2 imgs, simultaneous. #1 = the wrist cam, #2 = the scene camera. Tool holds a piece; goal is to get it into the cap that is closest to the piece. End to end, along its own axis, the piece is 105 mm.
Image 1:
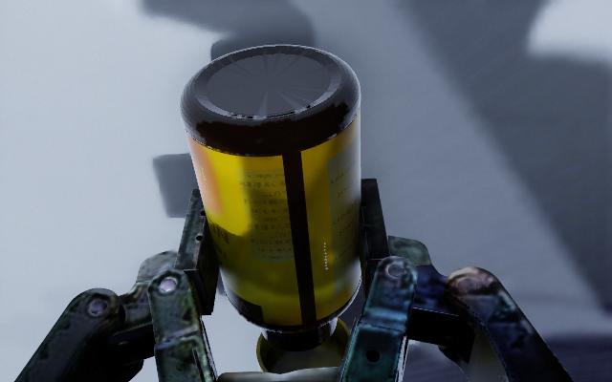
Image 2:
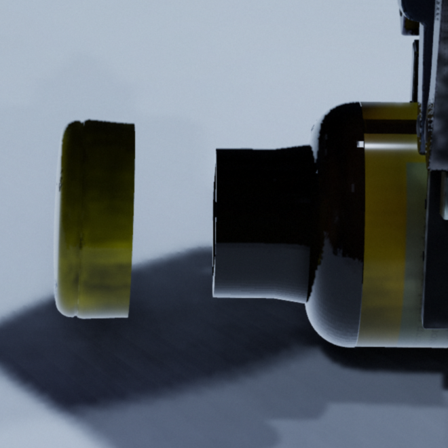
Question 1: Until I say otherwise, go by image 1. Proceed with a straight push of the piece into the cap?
Yes. It's lined up and straight, so push it straight in.
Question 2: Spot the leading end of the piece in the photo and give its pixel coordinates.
(298, 318)
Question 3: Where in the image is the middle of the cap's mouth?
(304, 345)
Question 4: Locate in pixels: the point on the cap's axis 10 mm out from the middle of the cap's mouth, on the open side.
(302, 330)
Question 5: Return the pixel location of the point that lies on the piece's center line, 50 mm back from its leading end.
(286, 225)
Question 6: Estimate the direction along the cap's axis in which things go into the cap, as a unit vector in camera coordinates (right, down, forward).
[0.09, 0.78, 0.61]
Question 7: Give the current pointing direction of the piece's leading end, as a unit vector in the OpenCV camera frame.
[0.07, 0.77, 0.64]
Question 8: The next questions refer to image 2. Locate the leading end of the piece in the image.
(214, 222)
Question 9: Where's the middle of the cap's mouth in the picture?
(130, 220)
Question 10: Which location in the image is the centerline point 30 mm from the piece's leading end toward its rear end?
(361, 224)
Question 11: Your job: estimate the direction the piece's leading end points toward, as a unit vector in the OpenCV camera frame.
[-1.00, -0.02, 0.04]
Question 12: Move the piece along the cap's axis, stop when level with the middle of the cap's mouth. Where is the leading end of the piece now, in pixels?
(130, 219)
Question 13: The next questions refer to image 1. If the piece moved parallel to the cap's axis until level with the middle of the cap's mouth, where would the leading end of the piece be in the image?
(302, 344)
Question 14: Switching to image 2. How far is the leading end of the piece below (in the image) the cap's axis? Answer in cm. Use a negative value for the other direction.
-0.01
